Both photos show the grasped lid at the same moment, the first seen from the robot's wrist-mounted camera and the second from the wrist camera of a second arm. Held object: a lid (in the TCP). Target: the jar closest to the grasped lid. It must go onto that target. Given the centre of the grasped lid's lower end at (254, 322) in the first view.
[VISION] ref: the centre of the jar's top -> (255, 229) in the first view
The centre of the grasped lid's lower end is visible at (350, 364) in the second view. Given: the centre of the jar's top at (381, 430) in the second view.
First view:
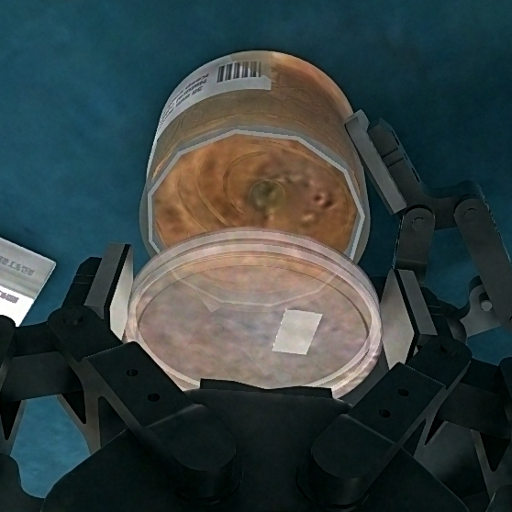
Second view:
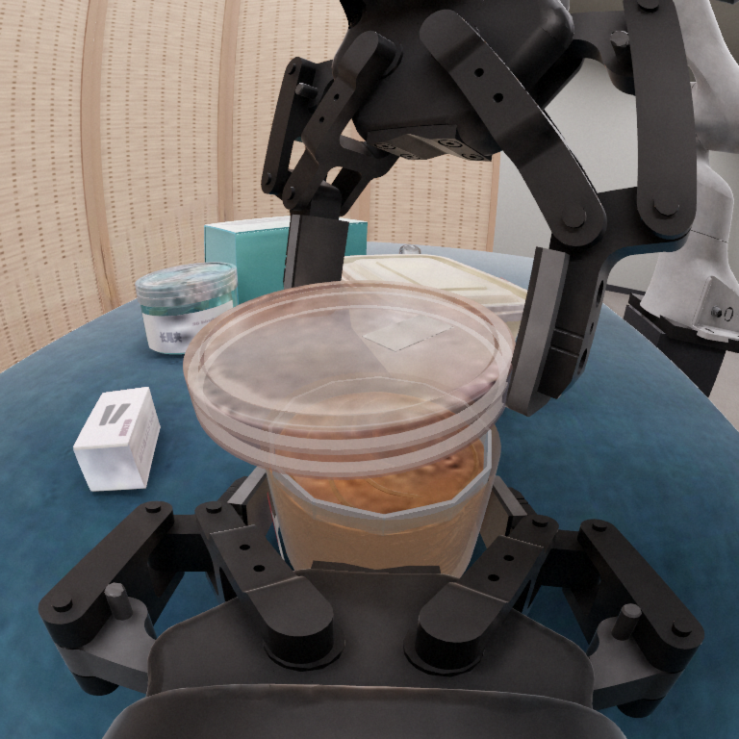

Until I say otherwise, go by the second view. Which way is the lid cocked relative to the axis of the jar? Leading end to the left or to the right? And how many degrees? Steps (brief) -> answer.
Leading end at (350, 364)
10 mm back along its center line: (348, 331)
If it were straight, that would be at (350, 330)
The difference has a component of 1.9 px to the left
At about 3.79 px/mm, that's 1.9 / 3.79 = 0.5 mm
Its back end leans asin(0.5 / 10) = 3° that way, so its leading end points to the right
=> Right, 3°

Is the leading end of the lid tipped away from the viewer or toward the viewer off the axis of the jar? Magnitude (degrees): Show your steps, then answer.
If it were straight, the lid would be seen about 64° from end-on
It's seen about 61° from end-on
Its back end leans 64 - 61 = 3° toward the viewer, so its leading end points away from the viewer
=> Away, 3°

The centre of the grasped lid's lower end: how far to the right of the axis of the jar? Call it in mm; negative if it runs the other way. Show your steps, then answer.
Leading end at (350, 364), jar at (381, 430)
Gap along the axis ≈ 31.5 mm
Pushed straight on, it lands at (350, 452)
Its miss has a component of 30.2 px to the left
Scale that way ≈ 3.01 px/mm
Offset = 30.2 / 3.01 = 10.0 mm
=> -10.0

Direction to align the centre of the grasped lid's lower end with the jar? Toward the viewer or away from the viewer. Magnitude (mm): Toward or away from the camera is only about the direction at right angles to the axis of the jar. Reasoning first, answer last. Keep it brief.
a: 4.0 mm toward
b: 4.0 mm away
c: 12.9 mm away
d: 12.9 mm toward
The second view: leading end at (350, 364), jar at (381, 430)
The first view: leading end at (254, 322), jar at (255, 229)
Let g be the gap along the axis, d the offset away from the second view's camera, and s the offset to the right in the second view
s ≈ -10.0 mm
In the second view it looks 17.6 mm out along the axis: 0.81 g + 0.59 d + 0.03 s = 17.6
In the first view it looks 31.9 mm out along the axis: 0.6 g - 0.61 d - 0.51 s = 31.9
Solving: g = 31.5 mm, d = -12.9 mm
=> c

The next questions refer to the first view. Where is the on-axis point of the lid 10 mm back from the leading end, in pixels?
(253, 345)

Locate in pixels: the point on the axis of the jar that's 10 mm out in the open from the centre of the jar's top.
(254, 246)

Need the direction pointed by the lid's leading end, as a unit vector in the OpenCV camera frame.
[0.00, -0.76, 0.66]

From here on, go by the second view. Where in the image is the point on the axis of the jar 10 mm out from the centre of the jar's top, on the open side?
(382, 406)

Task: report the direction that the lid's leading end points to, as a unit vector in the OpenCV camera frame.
[0.03, 0.87, 0.49]

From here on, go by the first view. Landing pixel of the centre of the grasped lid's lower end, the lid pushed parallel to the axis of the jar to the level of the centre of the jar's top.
(255, 263)

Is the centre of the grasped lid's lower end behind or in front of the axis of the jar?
Behind

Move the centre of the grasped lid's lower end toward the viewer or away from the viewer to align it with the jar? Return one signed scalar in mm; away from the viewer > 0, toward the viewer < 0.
-16.2
